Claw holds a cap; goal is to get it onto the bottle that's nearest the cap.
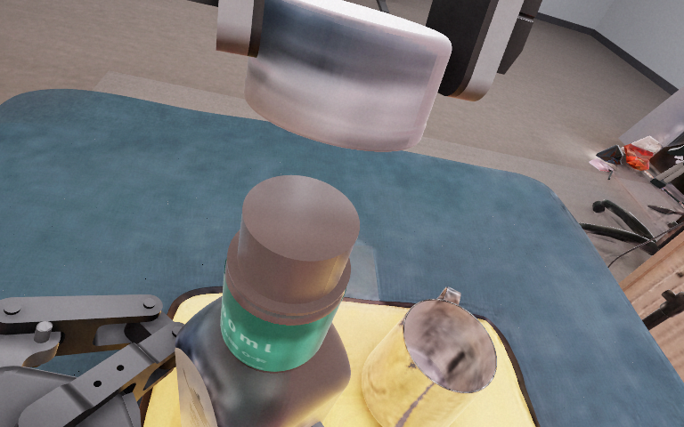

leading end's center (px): [334, 112]
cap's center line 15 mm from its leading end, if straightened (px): [353, 45]
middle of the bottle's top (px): [303, 213]
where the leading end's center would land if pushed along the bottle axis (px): [307, 208]

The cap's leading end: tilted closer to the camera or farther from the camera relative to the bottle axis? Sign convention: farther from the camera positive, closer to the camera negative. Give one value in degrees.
-11

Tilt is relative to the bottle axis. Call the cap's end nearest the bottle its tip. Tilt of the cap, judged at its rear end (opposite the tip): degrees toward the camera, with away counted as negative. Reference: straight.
-11°
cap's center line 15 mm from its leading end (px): [352, 41]

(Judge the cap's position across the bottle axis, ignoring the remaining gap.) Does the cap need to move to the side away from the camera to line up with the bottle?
No

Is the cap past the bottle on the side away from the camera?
Yes
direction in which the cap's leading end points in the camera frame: [-0.24, 0.82, 0.51]
